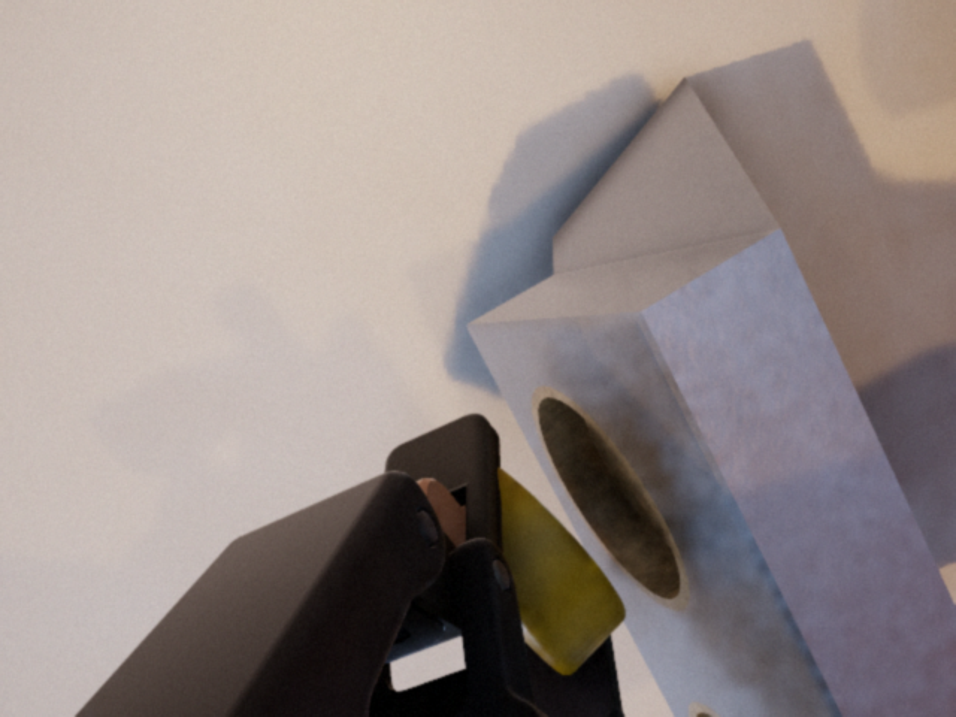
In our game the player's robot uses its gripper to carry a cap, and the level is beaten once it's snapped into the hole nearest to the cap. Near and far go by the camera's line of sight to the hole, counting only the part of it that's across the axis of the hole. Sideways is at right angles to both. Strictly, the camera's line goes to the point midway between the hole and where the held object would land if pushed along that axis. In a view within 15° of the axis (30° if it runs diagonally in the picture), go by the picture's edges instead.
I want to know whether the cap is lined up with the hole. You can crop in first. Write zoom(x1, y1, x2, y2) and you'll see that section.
zoom(400, 317, 800, 717)
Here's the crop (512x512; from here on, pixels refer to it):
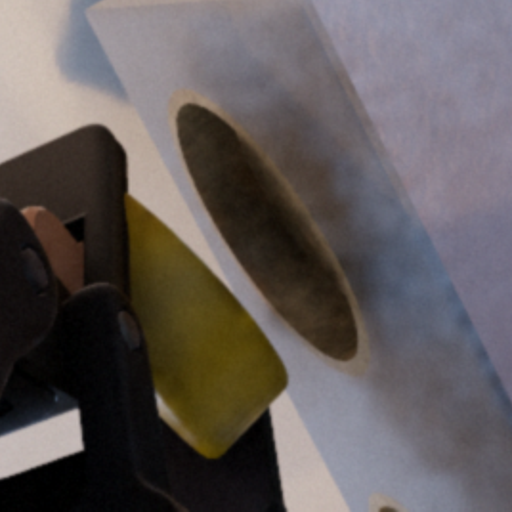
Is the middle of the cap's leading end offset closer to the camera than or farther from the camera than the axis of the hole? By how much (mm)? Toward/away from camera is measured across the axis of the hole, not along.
farther, 7.2 mm
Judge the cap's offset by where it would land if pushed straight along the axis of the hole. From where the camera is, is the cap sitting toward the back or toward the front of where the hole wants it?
back
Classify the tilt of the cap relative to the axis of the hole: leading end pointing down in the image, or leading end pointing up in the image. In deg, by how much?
up, 11°
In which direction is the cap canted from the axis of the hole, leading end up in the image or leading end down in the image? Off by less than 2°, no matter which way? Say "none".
up
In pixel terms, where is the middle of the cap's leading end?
(189, 275)
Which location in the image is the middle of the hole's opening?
(260, 231)
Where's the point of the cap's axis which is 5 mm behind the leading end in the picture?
(165, 298)
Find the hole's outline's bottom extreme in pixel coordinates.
(346, 361)
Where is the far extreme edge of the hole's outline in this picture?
(231, 250)
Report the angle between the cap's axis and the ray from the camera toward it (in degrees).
81°
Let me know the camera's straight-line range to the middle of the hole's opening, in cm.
16.4 cm
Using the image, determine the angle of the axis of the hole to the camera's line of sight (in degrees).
74°
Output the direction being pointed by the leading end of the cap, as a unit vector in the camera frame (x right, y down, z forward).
[0.73, -0.64, 0.23]
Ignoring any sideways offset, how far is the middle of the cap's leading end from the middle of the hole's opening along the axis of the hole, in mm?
10.9 mm
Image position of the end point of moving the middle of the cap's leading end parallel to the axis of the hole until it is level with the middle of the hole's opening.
(248, 236)
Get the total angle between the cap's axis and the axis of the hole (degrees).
11°
